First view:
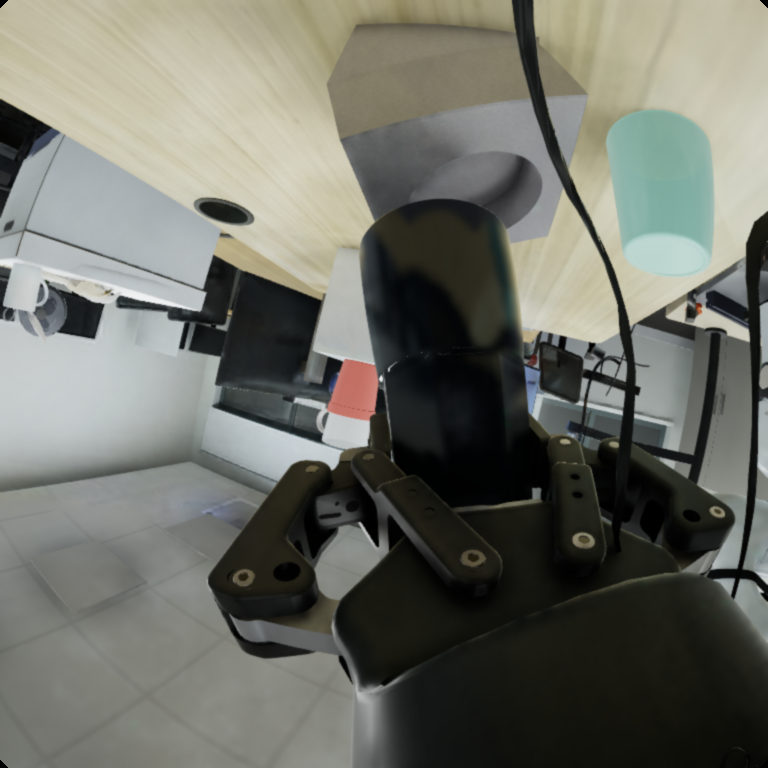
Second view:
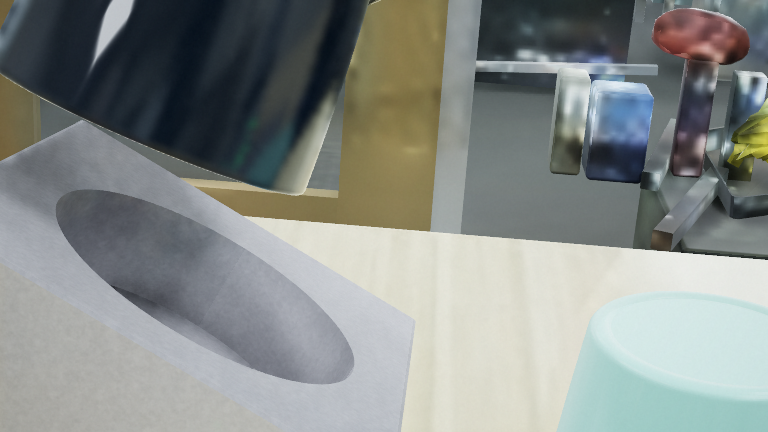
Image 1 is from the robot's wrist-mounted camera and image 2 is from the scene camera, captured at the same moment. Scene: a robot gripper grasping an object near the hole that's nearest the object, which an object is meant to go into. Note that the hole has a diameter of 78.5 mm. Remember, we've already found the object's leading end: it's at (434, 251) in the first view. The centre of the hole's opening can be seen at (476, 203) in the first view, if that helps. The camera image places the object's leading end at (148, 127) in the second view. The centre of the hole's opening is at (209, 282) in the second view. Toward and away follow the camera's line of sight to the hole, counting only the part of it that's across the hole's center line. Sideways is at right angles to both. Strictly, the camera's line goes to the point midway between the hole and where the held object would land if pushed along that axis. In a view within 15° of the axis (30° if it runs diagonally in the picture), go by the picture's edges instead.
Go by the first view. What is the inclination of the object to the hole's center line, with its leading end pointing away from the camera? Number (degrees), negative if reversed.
8
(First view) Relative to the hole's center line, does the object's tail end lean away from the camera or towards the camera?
Towards
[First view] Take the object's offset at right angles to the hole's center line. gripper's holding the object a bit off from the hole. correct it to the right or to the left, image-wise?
to the right
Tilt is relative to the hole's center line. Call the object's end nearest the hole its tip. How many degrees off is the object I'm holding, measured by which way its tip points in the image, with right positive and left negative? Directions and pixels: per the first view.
6°
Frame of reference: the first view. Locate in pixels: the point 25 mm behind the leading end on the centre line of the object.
(440, 292)
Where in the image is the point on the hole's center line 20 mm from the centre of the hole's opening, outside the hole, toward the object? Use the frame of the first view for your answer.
(488, 232)
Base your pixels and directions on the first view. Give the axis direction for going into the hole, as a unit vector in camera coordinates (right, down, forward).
[-0.20, -0.95, 0.22]
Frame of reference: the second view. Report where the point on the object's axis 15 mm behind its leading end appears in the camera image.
(174, 67)
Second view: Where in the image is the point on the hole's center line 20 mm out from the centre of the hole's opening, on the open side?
(252, 211)
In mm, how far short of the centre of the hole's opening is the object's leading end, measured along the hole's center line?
24.3 mm
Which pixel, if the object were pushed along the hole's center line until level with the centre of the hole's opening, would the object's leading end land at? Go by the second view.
(98, 215)
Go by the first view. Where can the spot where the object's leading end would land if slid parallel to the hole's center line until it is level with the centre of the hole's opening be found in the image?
(422, 216)
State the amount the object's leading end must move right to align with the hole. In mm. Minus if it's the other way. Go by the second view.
30.0
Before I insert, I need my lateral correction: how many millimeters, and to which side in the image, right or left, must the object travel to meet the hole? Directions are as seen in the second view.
30.0 mm, right
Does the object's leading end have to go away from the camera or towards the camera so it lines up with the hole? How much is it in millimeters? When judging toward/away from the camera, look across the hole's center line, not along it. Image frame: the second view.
2.3 mm towards
